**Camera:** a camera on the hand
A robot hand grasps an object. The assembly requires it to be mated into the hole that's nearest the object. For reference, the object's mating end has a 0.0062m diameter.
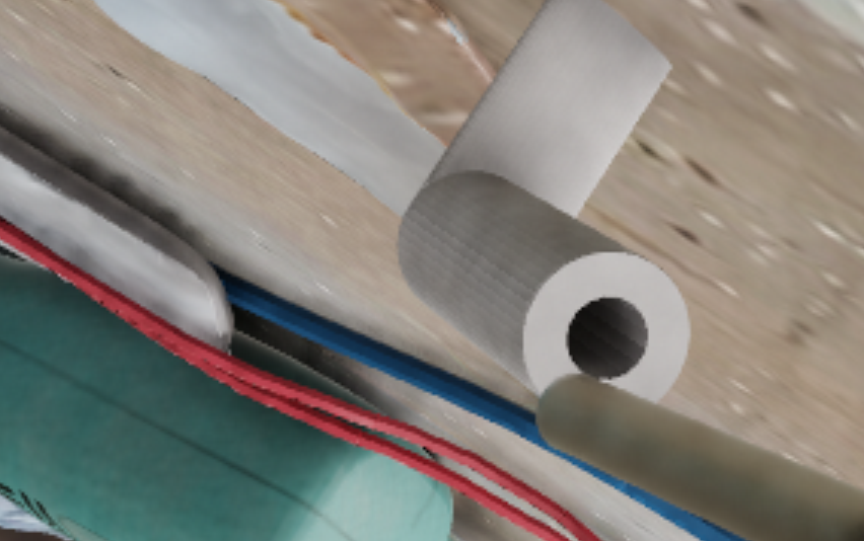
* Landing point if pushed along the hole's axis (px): (493, 349)
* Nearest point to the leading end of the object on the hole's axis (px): (696, 399)
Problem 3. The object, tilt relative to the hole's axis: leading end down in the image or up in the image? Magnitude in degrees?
Down, 0.2°
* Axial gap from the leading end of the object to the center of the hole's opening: 22.0 mm
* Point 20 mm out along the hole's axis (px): (688, 393)
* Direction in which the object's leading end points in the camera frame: [-0.59, -0.26, 0.77]
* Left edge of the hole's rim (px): (565, 342)
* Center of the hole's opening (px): (607, 338)
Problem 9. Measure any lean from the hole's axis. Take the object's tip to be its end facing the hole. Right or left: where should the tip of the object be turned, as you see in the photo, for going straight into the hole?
right
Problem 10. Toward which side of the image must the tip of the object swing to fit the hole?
Right
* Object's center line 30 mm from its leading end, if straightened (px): (711, 523)
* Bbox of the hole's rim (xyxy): [566, 296, 647, 379]
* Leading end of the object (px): (572, 412)
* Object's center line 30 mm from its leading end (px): (787, 508)
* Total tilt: 10.6°
